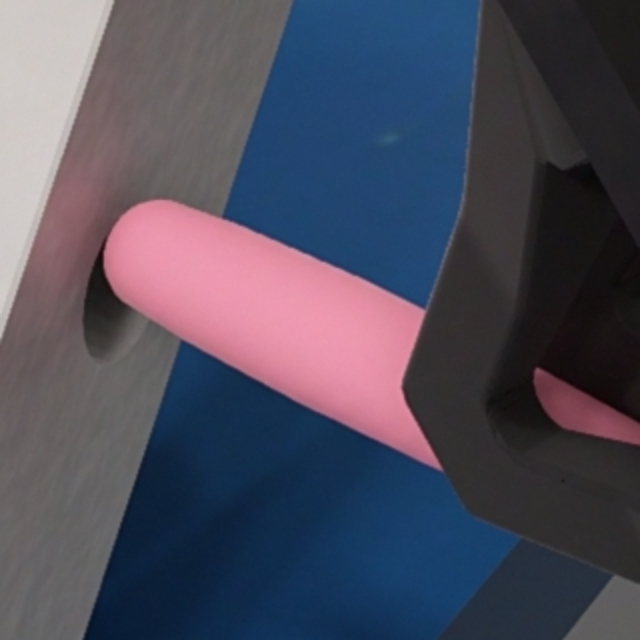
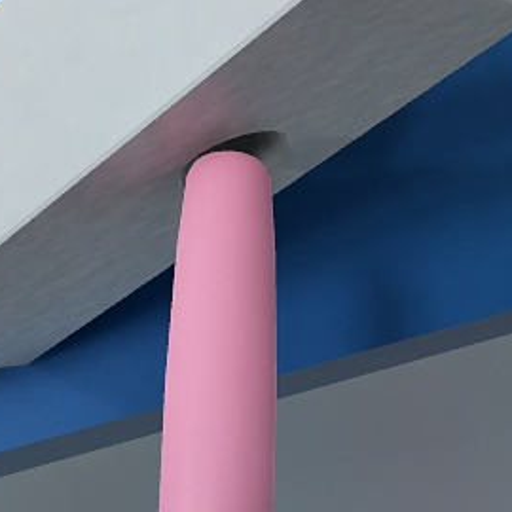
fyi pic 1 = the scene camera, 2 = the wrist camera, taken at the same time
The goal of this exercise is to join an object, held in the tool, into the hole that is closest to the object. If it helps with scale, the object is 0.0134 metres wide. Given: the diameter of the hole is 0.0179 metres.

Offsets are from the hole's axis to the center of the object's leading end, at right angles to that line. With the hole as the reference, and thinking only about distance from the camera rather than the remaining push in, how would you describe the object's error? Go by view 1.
Closer to the camera than the target
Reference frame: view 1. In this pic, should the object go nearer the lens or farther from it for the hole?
Farther
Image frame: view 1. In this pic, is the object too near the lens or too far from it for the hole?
Too near
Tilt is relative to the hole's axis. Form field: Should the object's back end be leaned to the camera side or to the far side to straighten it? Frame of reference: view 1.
The back end should be leaned 21° to the far side.
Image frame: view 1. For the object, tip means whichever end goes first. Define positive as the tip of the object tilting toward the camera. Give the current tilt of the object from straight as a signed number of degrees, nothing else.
-21
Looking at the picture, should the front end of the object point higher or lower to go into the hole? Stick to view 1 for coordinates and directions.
lower
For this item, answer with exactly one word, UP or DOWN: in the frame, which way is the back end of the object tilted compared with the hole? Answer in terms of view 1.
DOWN
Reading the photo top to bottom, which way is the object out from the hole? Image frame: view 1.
Toward the top
